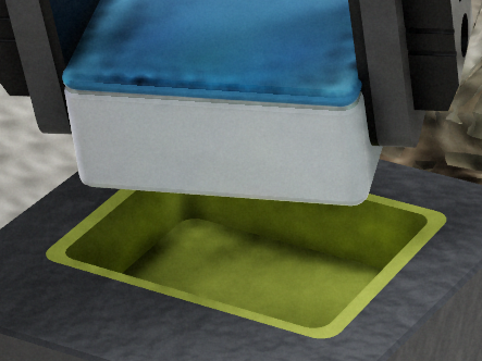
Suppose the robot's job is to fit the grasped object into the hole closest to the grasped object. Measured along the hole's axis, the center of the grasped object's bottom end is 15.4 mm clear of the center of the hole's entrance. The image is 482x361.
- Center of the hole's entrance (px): (247, 236)
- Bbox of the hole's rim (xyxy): [52, 152, 440, 331]
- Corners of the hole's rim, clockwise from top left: (52, 254), (183, 152), (440, 219), (319, 331)
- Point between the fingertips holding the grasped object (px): (236, 77)
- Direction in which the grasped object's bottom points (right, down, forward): [0.08, 0.81, 0.58]
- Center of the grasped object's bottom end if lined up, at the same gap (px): (240, 148)
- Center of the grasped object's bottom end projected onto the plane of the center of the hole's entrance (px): (251, 225)
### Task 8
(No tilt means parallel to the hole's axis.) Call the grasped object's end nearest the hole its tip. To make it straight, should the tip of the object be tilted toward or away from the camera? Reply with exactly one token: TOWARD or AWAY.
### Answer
TOWARD
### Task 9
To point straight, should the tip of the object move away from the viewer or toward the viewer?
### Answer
toward
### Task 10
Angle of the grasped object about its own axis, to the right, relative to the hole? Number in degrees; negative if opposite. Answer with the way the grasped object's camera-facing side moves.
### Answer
17.5
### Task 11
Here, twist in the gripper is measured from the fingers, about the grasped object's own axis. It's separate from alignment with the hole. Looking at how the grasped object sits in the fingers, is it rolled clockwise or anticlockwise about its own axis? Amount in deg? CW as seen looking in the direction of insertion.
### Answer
2.5° clockwise
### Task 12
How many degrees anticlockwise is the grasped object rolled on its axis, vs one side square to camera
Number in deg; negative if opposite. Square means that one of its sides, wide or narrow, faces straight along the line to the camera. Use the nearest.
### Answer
-19.4
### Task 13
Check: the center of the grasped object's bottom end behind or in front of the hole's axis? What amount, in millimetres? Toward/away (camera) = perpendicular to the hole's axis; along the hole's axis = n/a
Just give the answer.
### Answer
3.4 mm behind
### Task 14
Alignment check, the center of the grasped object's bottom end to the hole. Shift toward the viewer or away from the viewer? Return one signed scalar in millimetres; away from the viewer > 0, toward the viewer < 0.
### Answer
-3.4
